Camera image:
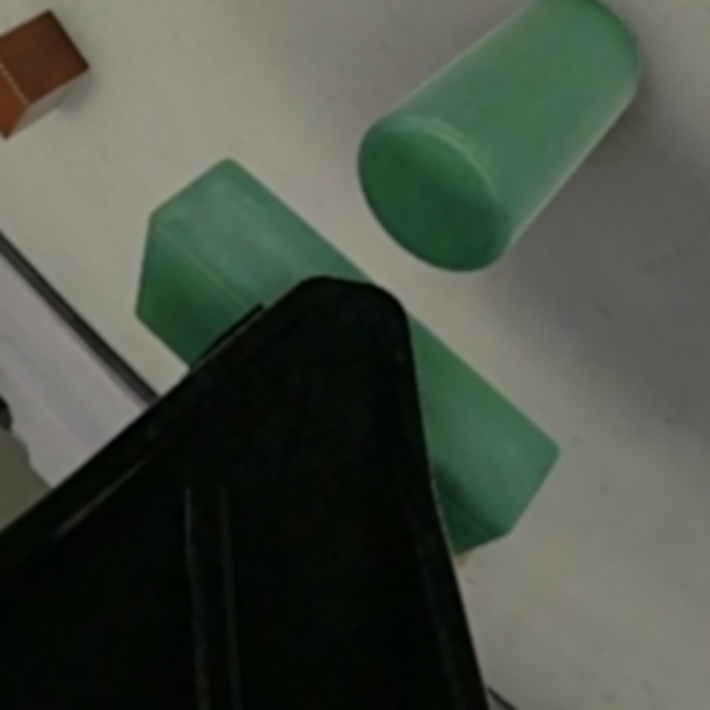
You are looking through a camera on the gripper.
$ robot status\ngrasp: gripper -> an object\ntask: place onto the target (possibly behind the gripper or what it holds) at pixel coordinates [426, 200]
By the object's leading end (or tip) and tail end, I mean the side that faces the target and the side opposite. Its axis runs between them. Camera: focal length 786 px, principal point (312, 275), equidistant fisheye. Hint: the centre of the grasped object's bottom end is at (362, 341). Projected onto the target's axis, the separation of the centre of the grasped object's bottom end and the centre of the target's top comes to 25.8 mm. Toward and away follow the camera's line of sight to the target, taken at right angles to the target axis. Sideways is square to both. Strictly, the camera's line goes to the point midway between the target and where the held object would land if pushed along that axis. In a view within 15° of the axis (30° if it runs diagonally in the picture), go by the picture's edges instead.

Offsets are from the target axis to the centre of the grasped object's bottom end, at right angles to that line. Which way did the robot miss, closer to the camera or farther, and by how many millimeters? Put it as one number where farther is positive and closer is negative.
+2.8 mm
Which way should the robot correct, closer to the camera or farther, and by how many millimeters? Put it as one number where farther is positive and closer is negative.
-2.8 mm
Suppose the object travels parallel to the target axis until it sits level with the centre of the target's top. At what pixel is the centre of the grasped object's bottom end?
(454, 243)
